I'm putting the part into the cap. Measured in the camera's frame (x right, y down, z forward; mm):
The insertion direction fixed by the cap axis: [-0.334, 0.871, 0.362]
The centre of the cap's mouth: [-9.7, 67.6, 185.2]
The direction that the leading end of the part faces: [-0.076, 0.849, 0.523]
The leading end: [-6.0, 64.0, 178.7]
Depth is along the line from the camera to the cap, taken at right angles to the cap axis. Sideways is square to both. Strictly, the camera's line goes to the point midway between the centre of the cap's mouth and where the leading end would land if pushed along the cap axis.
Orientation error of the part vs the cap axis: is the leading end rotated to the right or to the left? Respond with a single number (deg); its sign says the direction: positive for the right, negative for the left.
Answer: 12

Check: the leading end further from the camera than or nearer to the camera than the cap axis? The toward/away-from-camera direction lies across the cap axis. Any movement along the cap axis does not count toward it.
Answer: Nearer

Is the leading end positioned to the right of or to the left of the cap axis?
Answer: Right

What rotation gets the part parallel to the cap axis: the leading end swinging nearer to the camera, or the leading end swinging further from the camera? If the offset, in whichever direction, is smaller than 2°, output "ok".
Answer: Nearer
